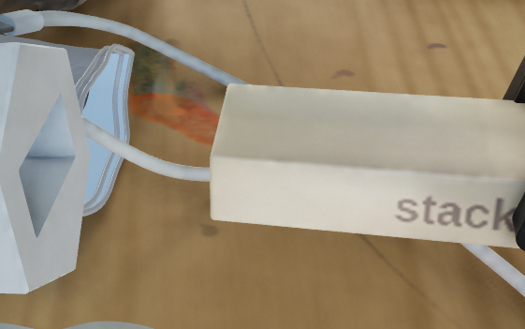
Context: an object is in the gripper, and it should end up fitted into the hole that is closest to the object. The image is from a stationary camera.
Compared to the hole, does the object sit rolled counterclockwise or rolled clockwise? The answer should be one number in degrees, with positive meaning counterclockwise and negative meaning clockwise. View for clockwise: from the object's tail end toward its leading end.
0

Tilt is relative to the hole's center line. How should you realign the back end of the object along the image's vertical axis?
Tilt it up

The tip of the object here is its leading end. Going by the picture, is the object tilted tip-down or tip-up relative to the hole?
tip-up

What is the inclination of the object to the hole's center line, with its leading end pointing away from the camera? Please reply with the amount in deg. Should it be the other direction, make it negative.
-5

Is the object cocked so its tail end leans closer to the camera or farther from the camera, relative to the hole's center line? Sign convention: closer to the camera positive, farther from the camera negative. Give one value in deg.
-5

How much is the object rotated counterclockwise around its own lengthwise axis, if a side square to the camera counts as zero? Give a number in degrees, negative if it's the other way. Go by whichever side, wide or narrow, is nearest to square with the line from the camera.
+33

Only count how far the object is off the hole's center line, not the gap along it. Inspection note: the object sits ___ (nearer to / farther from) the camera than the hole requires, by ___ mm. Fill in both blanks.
Farther from, 1.1 mm

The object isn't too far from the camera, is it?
Yes, it is.

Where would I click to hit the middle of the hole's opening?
[49, 162]

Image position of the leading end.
[219, 148]

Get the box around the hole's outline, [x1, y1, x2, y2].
[18, 92, 75, 239]

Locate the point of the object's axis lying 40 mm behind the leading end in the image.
[466, 167]

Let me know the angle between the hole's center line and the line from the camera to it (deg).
70°

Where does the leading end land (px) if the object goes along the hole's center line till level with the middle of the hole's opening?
[51, 153]

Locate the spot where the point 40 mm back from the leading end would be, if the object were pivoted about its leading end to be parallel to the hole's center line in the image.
[468, 142]
